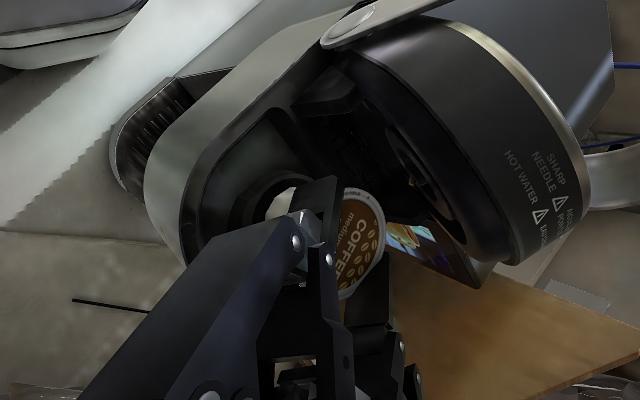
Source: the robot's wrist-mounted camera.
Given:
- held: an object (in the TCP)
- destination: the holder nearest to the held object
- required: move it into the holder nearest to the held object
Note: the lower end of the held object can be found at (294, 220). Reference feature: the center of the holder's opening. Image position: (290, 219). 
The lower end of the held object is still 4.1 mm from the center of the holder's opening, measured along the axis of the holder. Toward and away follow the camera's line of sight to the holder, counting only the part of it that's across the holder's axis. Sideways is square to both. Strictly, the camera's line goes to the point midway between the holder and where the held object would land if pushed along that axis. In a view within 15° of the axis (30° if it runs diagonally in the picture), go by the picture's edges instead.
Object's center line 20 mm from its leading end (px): (314, 230)
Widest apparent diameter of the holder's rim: 84 px
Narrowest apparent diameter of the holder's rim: 70 px
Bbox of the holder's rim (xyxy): [251, 178, 324, 258]
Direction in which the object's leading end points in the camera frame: [-0.55, -0.21, 0.81]
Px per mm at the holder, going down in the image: 1.8
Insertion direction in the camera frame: [-0.56, -0.22, 0.80]
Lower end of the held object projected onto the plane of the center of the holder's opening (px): (290, 218)
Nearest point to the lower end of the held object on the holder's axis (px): (294, 221)
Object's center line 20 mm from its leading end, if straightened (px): (314, 230)
